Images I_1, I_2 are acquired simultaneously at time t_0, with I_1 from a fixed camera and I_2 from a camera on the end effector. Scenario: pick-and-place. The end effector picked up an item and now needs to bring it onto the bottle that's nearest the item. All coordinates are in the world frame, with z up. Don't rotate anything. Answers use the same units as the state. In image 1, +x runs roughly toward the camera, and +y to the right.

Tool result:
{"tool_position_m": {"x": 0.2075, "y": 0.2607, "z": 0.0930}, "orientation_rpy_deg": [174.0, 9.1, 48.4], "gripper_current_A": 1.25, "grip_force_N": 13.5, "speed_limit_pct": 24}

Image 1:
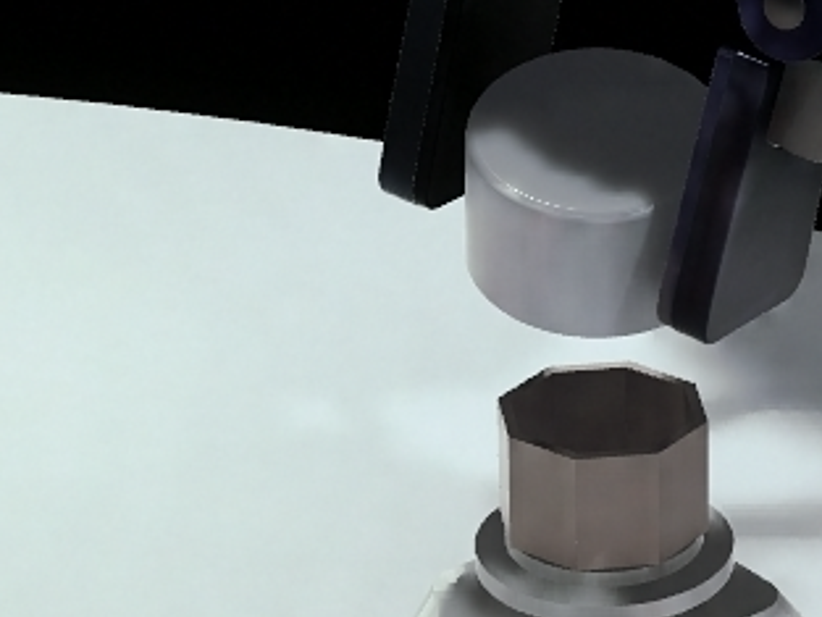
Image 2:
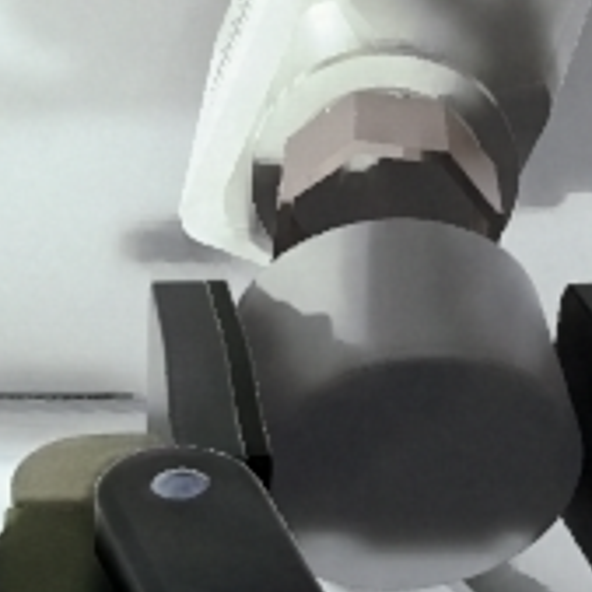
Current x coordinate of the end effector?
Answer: 0.2075
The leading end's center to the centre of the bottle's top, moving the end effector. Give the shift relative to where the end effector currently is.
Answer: {"x": 0.0005, "y": 0.0001, "z": -0.0206}
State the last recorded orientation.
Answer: [174.0, 9.1, 48.4]
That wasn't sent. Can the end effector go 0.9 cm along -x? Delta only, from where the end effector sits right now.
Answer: {"x": -0.0090, "y": 0.0000, "z": 0.0000}
